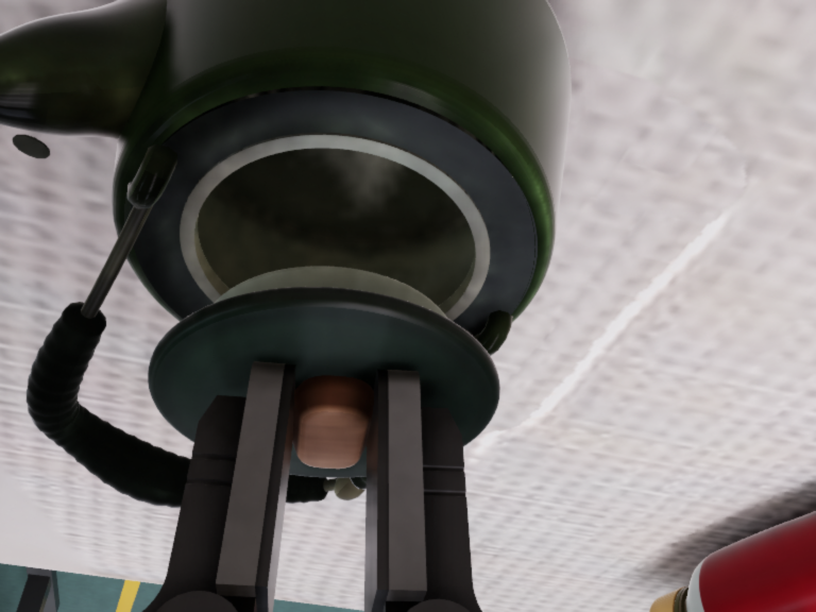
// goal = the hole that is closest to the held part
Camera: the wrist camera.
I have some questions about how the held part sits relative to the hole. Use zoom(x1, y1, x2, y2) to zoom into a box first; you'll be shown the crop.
zoom(150, 30, 620, 500)
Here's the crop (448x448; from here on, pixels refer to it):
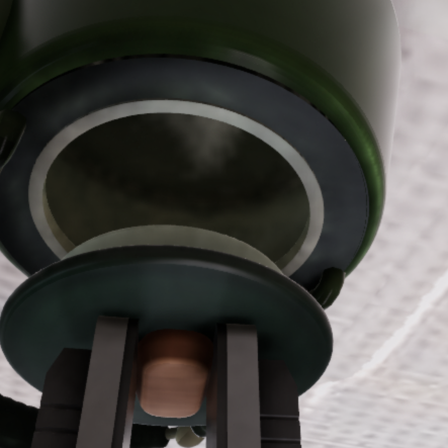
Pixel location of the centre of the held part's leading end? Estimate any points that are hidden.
[171, 298]
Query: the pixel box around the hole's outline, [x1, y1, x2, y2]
[41, 113, 310, 300]
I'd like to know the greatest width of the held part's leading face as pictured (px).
242 px
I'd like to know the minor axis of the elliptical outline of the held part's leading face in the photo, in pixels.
136 px
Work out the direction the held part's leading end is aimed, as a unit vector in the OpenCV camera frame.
[0.00, -0.80, 0.60]
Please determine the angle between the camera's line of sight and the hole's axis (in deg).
47°
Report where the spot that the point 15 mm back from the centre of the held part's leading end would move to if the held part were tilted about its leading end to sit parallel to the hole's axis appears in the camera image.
[164, 363]
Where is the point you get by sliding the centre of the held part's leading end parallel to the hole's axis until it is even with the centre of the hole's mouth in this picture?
[177, 241]
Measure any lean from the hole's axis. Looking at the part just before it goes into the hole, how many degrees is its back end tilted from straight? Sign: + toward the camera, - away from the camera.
-3°
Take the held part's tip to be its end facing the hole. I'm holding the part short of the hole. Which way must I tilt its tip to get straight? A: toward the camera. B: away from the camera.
B
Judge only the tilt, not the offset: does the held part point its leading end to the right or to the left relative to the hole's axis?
Left
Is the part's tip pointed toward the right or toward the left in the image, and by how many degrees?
Toward the left, 2°
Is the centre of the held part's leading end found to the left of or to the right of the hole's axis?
Right
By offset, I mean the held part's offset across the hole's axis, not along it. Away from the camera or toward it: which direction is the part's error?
Away from the camera.
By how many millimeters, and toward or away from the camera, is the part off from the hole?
7 mm away from the camera.
